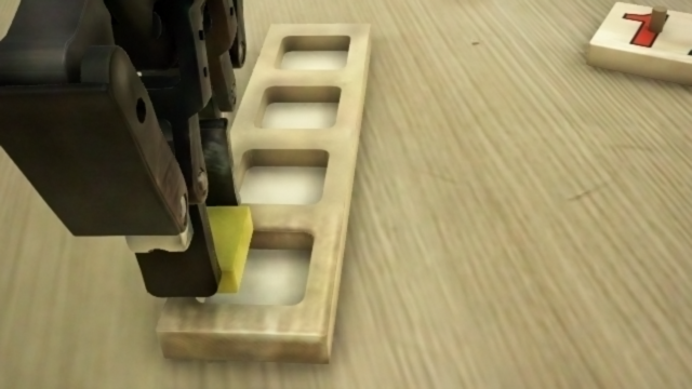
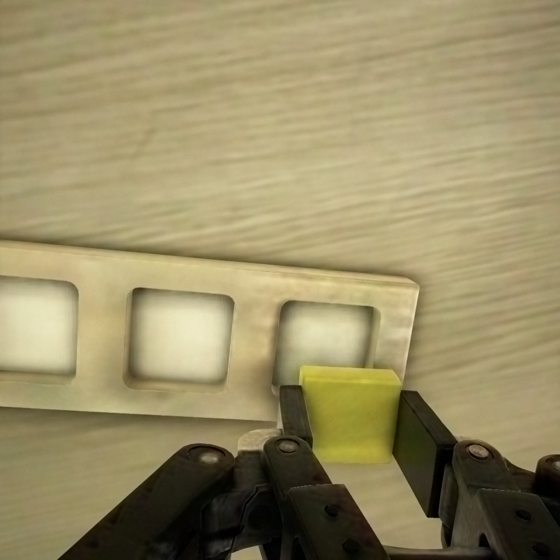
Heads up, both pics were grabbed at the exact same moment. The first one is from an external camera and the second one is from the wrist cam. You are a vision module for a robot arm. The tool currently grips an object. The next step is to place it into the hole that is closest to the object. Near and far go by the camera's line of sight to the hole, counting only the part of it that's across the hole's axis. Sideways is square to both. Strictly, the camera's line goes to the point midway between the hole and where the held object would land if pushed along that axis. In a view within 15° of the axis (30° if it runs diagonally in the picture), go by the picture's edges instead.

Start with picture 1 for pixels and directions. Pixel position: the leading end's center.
[202, 260]
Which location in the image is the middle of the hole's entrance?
[257, 265]
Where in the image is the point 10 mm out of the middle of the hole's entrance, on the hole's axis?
[253, 243]
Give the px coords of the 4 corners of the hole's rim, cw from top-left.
[217, 229], [316, 231], [302, 305], [192, 302]
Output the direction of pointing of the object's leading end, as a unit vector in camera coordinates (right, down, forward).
[0.06, 0.80, 0.60]
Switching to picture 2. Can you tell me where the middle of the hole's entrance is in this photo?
[325, 353]
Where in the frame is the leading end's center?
[342, 407]
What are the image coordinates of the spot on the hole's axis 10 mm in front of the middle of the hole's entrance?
[331, 363]
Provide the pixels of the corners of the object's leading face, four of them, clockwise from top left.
[300, 364], [393, 368], [382, 447], [292, 444]
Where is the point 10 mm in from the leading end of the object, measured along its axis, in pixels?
[348, 421]
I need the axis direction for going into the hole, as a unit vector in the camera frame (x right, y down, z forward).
[-0.10, -0.21, 0.97]
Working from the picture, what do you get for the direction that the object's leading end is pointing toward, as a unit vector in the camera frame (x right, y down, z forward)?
[-0.06, -0.21, 0.97]
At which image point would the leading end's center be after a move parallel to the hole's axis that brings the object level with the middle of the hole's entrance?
[337, 396]
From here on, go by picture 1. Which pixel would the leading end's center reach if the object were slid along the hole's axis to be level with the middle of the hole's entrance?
[206, 277]
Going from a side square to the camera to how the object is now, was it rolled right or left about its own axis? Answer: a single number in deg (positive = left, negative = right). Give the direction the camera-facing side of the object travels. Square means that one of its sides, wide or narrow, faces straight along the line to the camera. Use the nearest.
21
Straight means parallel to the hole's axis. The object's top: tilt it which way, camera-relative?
Toward the camera.
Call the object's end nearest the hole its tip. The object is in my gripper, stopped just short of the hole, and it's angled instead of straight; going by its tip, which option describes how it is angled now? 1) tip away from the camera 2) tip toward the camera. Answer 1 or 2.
2
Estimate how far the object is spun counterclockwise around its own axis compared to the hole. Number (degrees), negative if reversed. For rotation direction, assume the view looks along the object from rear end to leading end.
2
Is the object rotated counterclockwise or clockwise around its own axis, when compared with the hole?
counterclockwise
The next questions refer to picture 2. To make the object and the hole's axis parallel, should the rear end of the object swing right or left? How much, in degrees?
2 degrees right
